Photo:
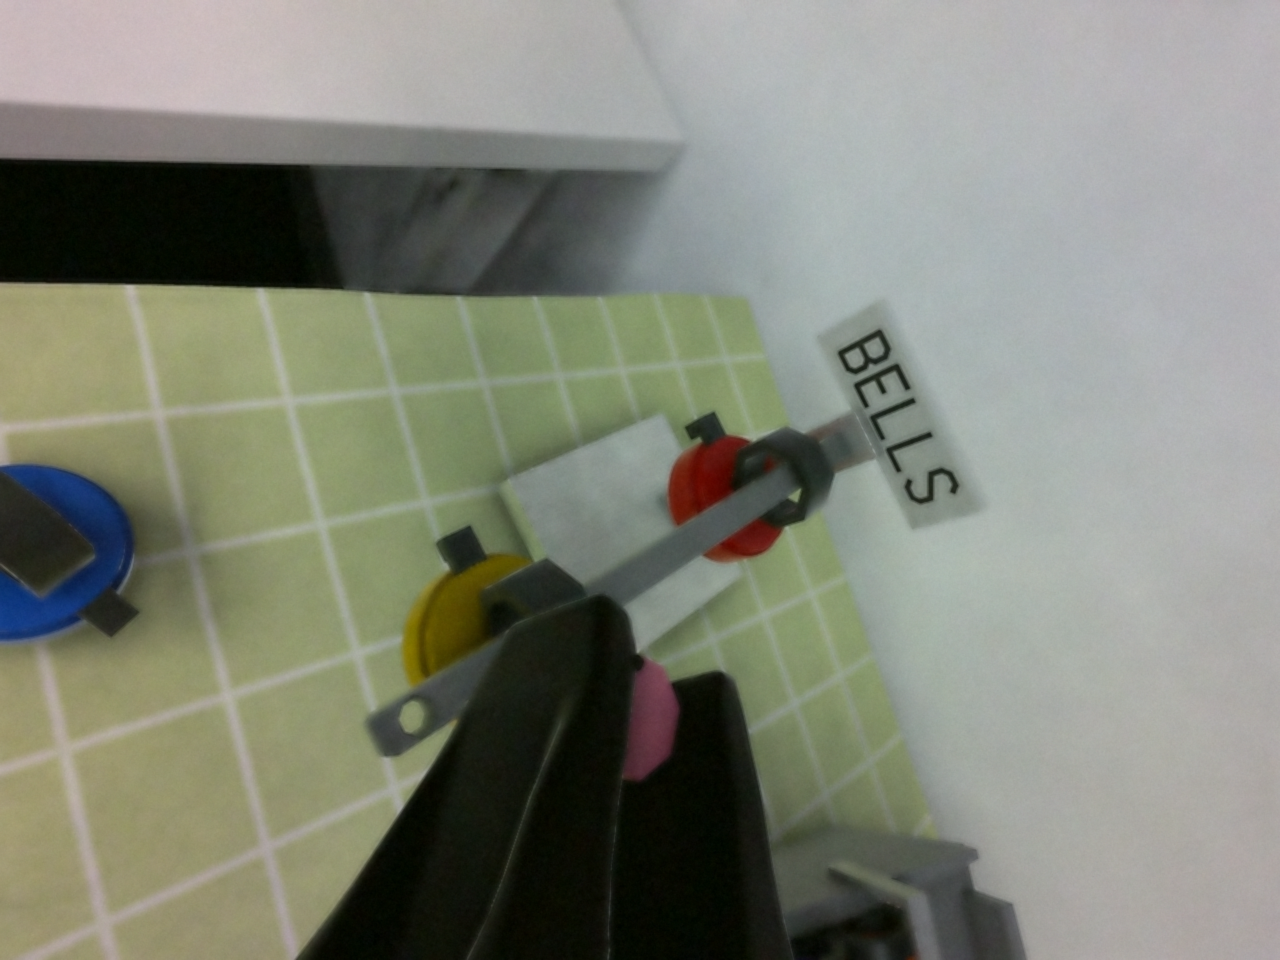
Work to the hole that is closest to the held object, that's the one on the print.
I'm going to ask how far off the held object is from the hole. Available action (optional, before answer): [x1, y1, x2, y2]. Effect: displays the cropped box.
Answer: [360, 650, 490, 780]
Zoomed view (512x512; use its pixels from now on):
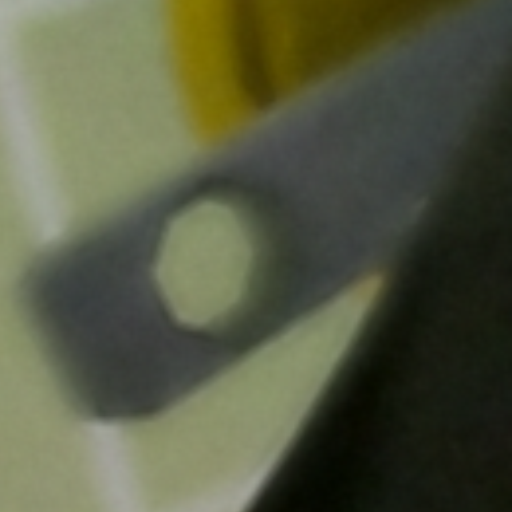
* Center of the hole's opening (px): (227, 261)
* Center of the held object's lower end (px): (394, 245)
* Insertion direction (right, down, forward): [-0.57, 0.28, 0.77]
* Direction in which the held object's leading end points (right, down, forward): [-0.67, 0.24, 0.70]
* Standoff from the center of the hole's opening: 12.6 mm
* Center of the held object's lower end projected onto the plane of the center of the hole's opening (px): (300, 249)
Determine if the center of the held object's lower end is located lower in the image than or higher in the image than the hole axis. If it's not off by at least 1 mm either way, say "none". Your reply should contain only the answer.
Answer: none
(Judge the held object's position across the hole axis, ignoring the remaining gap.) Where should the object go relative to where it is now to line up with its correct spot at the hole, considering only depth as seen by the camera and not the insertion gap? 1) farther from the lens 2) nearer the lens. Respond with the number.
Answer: 2
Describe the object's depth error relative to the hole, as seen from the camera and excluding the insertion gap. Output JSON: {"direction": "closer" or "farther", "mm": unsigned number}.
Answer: {"direction": "farther", "mm": 3.6}
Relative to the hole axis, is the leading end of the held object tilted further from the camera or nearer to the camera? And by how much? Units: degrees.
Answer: Unclear from this view: probably between 24 degrees nearer and 5 degrees further. A closer look or another angle would help.
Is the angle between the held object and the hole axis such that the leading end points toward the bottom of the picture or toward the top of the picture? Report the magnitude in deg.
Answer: Hard to tell from this view: somewhere between 25 degrees up and 4 degrees down. I'd look again from closer, or from another side.
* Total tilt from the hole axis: 7 degrees
